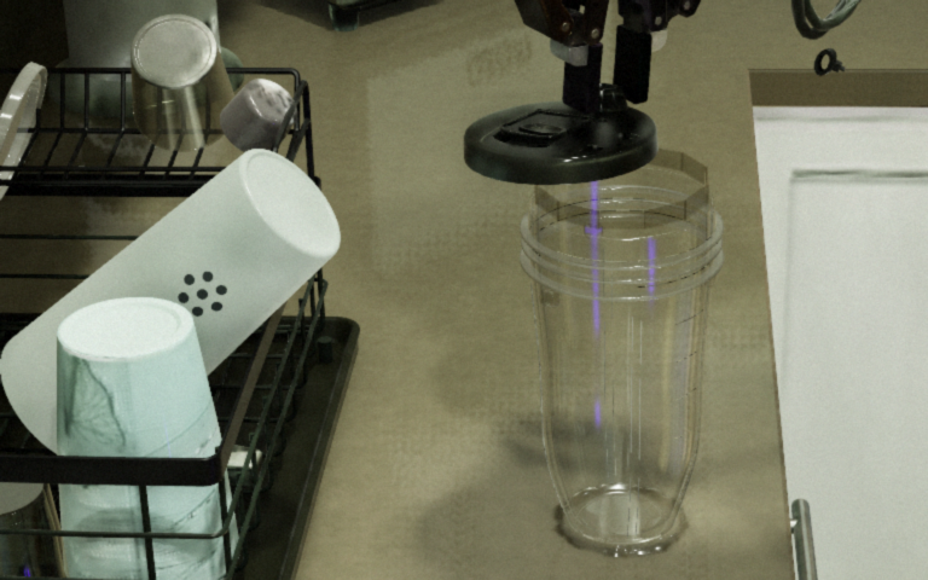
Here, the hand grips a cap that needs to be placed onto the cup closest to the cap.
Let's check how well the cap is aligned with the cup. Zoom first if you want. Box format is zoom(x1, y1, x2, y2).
zoom(390, 0, 910, 520)
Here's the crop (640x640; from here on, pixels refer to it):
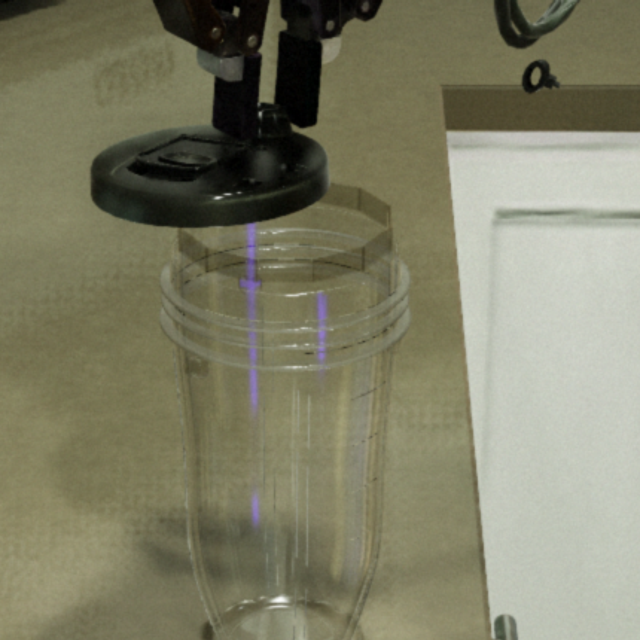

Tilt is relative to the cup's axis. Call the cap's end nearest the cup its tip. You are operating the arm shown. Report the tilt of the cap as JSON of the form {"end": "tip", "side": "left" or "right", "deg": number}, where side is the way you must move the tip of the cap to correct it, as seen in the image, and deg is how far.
{"end": "tip", "side": "left", "deg": 2}

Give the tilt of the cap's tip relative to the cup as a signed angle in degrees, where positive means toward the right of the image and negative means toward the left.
+2°

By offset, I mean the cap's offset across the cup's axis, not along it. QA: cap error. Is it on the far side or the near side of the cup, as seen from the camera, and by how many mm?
Far side, 6.9 mm

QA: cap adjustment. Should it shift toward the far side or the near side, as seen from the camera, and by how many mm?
Near side, 6.9 mm

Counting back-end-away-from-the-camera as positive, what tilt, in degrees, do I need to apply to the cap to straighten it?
-4 degrees

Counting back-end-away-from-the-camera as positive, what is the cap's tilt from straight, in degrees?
4 degrees
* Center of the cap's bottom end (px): [210, 188]
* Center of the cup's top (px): [284, 217]
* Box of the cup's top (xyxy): [177, 177, 392, 259]
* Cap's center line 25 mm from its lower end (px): [207, 130]
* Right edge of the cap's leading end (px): [330, 183]
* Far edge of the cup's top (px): [283, 176]
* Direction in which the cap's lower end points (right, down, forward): [0.06, 0.93, 0.37]
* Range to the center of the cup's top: 110.3 cm
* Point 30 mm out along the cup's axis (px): [284, 148]
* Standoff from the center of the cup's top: 9.9 mm
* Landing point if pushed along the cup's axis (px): [210, 211]
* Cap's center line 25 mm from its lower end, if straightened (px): [209, 131]
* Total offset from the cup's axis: 31.1 mm
